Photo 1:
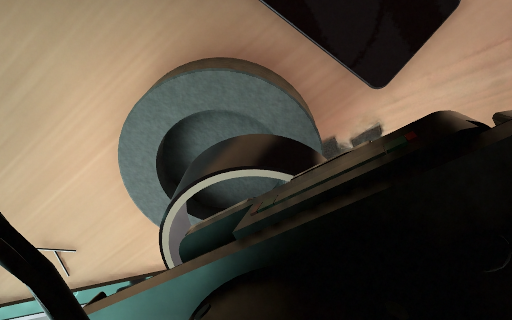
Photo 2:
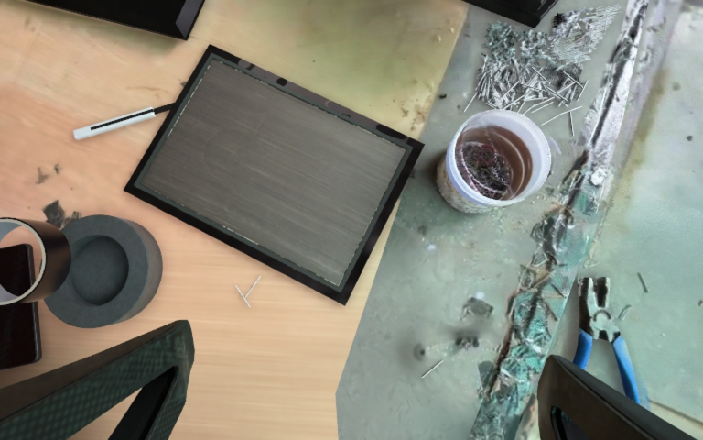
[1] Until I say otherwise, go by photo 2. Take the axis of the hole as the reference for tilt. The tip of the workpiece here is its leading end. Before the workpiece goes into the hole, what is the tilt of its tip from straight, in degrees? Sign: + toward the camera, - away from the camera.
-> -2°
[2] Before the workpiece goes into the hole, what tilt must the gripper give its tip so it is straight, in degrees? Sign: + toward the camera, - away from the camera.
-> +2°
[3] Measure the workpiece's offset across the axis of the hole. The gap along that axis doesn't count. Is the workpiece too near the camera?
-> No
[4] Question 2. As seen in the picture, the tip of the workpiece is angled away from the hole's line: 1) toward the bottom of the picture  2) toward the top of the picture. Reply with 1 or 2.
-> 2
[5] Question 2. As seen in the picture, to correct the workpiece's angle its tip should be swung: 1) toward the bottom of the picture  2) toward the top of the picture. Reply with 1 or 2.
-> 1
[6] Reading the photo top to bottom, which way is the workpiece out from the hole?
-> Toward the top
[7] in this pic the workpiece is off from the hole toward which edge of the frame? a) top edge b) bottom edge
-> a
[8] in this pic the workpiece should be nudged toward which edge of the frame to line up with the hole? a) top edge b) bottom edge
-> b
